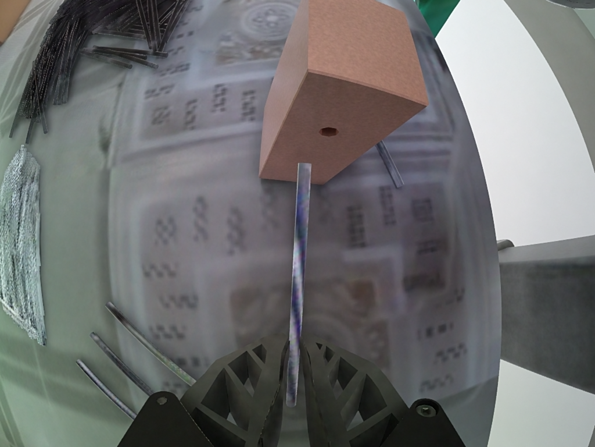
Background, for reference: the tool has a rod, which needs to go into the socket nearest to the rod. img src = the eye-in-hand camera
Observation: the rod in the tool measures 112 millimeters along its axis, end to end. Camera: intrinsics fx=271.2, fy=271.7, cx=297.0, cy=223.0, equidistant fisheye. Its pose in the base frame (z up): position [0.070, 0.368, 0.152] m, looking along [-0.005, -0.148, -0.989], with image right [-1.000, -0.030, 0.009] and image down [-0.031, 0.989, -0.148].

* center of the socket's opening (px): [328, 132]
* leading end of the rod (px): [304, 163]
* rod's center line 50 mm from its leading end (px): [297, 294]
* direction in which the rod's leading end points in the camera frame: [0.05, -0.99, -0.15]
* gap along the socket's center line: 10.1 mm
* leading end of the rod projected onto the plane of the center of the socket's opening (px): [305, 138]
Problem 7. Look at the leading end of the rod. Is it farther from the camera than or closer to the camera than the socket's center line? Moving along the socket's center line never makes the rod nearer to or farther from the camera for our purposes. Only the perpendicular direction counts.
farther
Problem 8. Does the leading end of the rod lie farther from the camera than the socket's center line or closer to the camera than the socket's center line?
farther
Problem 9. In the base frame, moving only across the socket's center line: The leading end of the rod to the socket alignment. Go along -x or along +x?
-x
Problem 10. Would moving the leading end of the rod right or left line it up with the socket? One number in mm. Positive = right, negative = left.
+8.5
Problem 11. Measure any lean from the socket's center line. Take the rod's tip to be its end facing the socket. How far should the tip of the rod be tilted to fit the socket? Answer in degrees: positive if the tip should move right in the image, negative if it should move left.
-2°
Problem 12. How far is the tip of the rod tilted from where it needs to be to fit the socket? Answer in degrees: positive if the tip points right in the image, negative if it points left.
+2°
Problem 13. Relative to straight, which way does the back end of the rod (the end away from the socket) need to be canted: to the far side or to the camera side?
Camera side
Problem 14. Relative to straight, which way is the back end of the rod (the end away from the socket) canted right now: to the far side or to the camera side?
Far side
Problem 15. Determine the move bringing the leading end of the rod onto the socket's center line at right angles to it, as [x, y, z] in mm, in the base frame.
[-8.1, 0.0, 6.1]
